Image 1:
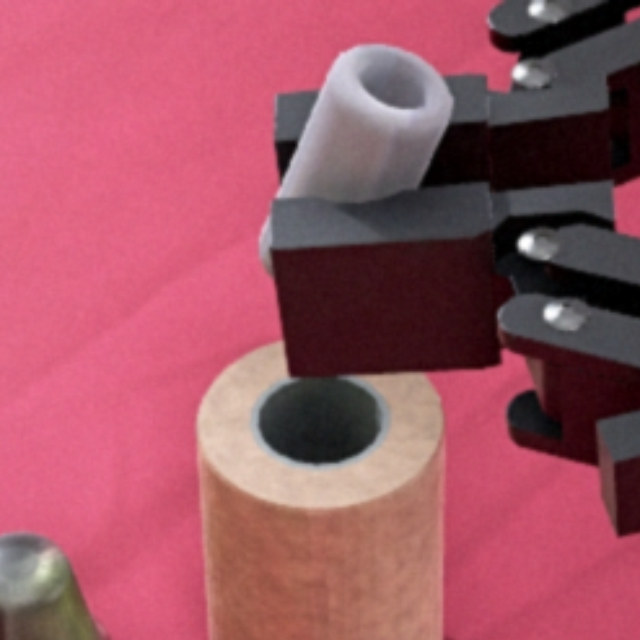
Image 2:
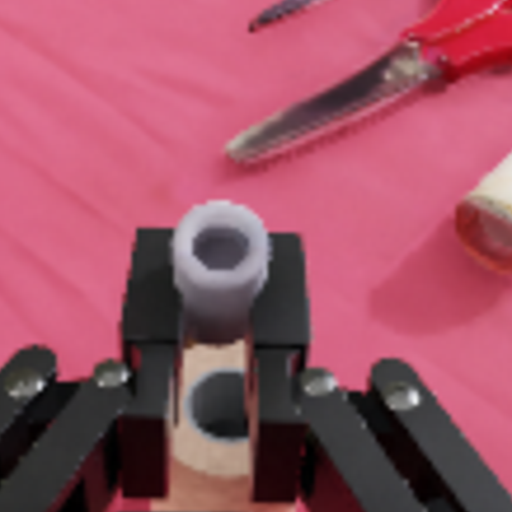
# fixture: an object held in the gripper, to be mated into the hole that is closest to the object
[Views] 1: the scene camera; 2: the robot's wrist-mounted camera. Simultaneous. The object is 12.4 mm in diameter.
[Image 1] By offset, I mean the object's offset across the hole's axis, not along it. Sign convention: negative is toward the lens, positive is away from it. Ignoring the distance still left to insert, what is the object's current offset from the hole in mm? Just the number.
-3

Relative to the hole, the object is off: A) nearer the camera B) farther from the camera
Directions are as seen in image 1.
A

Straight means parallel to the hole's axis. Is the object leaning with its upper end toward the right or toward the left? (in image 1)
Its upper end is leaning toward the right.

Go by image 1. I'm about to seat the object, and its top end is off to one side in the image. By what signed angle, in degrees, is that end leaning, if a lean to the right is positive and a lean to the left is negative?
19.4°
